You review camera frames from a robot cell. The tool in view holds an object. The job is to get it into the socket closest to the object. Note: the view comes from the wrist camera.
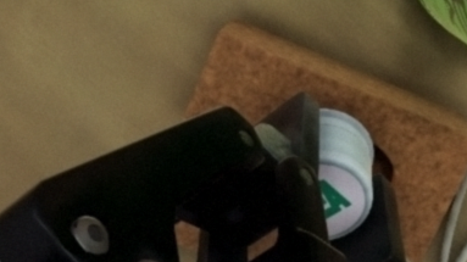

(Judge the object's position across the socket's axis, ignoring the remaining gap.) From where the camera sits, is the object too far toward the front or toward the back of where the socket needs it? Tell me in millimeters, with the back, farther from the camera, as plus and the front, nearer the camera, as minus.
-18 mm
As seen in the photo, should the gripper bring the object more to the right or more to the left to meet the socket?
It should bring it more to the right.
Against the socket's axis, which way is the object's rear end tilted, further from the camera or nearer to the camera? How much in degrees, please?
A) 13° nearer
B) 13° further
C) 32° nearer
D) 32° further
B
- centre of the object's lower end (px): [321, 153]
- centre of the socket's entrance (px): [342, 187]
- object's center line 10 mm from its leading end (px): [320, 172]
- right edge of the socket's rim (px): [397, 186]
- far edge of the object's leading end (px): [321, 196]
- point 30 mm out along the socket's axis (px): [343, 229]
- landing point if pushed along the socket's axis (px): [322, 137]
